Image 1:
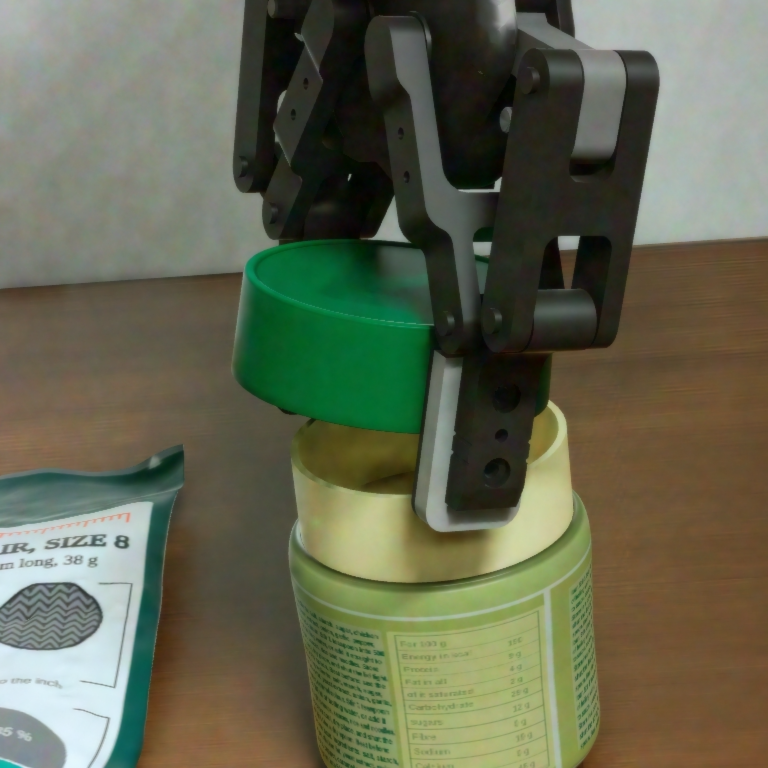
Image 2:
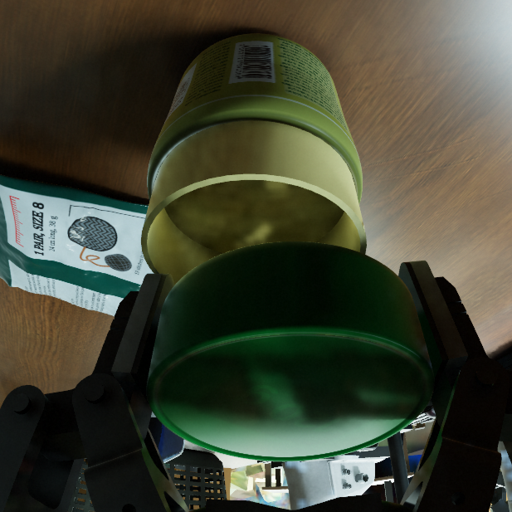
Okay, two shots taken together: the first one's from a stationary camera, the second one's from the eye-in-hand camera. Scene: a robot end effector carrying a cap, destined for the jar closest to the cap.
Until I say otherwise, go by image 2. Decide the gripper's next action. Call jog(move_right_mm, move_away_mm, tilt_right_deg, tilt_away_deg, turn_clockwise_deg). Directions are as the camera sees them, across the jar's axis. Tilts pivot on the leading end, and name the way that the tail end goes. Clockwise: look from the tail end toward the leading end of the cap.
jog(-9.0, -11.1, 1, 13, 0)
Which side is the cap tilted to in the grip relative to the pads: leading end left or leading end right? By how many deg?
0 deg
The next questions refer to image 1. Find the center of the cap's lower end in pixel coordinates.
(390, 381)
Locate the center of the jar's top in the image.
(428, 436)
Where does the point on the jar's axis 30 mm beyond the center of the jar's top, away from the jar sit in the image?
(414, 311)
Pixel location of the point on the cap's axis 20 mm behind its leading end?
(399, 292)
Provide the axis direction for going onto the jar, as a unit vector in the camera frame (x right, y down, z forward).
[0.10, 0.91, 0.40]
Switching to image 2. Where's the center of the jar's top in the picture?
(253, 258)
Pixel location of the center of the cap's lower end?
(288, 340)
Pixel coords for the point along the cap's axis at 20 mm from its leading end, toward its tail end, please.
(291, 405)
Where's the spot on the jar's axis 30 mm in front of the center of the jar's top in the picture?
(252, 362)
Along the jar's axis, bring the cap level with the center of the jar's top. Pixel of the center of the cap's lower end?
(286, 280)
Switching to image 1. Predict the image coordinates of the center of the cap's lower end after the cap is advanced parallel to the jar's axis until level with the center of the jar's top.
(399, 463)
